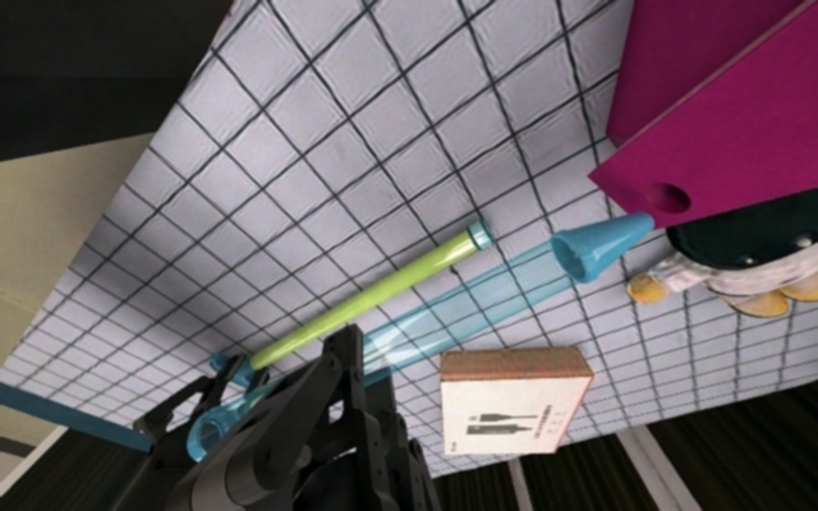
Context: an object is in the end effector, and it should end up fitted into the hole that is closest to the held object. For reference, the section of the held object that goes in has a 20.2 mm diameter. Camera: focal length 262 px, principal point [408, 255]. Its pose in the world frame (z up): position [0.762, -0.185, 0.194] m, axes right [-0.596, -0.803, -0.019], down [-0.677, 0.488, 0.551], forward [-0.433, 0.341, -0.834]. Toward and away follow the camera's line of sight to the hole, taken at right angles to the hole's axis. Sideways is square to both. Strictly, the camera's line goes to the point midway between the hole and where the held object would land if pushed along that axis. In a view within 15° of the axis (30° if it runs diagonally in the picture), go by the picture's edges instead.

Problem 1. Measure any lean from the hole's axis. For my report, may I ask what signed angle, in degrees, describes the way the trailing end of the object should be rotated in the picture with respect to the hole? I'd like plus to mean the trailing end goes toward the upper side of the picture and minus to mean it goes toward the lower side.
-14°

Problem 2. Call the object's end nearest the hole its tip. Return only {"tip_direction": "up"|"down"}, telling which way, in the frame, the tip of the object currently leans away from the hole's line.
{"tip_direction": "down"}

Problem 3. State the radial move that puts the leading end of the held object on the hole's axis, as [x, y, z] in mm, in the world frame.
[7.2, -1.4, 3.6]

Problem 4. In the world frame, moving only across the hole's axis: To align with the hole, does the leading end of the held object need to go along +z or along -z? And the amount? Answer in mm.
+z, 3.6 mm

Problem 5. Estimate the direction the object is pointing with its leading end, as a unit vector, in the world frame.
[-0.16, -0.97, -0.19]

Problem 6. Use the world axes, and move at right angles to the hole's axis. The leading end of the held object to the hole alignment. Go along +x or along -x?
+x

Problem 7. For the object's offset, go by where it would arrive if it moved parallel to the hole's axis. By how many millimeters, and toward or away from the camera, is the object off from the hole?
8.0 mm away from the camera.

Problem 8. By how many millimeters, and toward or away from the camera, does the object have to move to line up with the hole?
8.0 mm toward the camera.
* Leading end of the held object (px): [646, 219]
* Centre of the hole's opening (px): [666, 198]
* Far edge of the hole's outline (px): [655, 208]
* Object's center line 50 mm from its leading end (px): [561, 262]
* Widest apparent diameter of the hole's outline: 48 px
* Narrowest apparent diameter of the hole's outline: 28 px
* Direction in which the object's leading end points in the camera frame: [0.88, -0.47, -0.11]

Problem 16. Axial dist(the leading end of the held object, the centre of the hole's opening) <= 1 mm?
No
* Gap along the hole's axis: 10.3 mm
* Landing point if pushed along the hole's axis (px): [660, 207]
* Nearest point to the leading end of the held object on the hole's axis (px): [651, 211]
